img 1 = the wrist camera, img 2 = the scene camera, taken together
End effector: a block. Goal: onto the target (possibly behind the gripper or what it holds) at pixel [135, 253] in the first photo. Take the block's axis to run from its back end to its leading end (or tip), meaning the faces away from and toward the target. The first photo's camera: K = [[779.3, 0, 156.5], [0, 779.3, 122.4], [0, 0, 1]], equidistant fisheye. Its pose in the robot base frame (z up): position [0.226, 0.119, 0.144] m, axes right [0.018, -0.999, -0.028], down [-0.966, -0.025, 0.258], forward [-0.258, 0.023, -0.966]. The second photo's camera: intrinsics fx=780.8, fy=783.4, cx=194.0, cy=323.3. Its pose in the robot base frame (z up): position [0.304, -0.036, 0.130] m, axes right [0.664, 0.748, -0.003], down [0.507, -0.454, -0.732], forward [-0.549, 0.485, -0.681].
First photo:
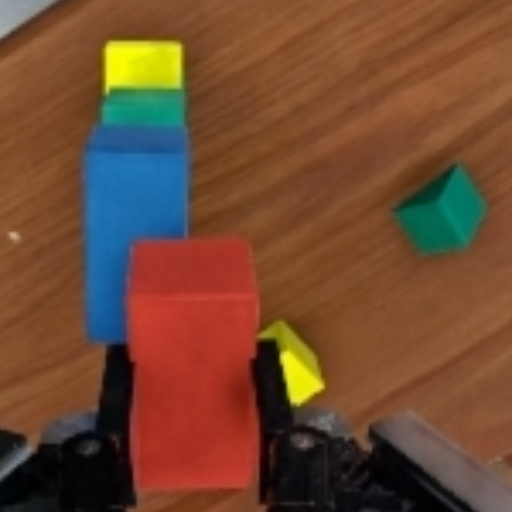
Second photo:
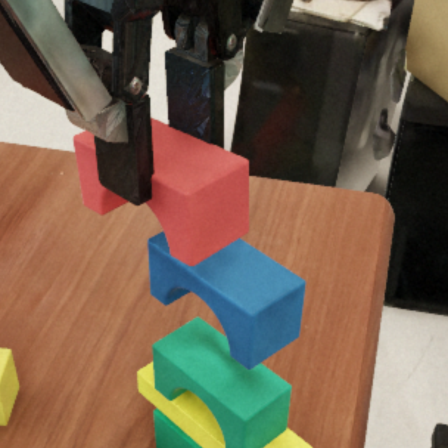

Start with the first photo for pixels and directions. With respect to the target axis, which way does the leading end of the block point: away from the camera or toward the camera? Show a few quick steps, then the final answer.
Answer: Leading end at [191, 335]
20 mm back along its center line: [192, 380]
If it were straight, that would be at [192, 376]
The difference has a component of 4.0 px away from the camera
At about 3.32 px/mm, that's 4.0 / 3.32 = 1.2 mm
Its back end leans asin(1.2 / 20) = 3° that way, so its leading end points toward the camera
=> toward

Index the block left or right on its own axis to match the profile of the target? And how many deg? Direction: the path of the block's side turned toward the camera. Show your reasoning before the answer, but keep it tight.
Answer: Across its leading end, its midline runs from [137, 336] to [246, 334]
Matched to the target, that would run from [137, 334] to [246, 336]
So it's rolled about 3° left
=> right, 3°

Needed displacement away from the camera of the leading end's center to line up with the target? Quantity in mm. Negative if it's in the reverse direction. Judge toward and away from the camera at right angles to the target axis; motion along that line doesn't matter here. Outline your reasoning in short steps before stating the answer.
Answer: The first photo: leading end at [191, 335], target at [135, 253]
The second photo: leading end at [163, 219], target at [224, 258]
Let g be the gap along the axis, d the offset away from the first photo's camera, and s the offset to the right in the first photo
s ≈ 16.6 mm
In the first photo it looks 20.1 mm out along the axis: 0.42 g + 0.9 d - 0.08 s = 20.1
In the second photo it looks 13.9 mm out along the axis: 0.79 g + 0.45 d - 0.42 s = 13.9
Solving: g = 17.5 mm, d = 15.6 mm
=> -15.6
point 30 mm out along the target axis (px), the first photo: [128, 303]
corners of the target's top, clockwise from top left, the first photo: [82, 149], [189, 152], [183, 346], [85, 343]
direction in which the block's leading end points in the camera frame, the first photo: [0.03, -0.32, 0.95]
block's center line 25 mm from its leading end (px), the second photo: [158, 158]
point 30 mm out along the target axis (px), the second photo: [226, 192]
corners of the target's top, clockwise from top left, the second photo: [145, 238], [199, 210], [308, 280], [252, 315]
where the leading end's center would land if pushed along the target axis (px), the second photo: [165, 257]
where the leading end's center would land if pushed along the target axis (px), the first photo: [190, 304]

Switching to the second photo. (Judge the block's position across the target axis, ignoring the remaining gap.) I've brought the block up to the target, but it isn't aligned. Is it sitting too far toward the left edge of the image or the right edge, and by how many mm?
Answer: The left edge, 22.7 mm

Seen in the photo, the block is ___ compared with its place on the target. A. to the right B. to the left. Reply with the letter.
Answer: B
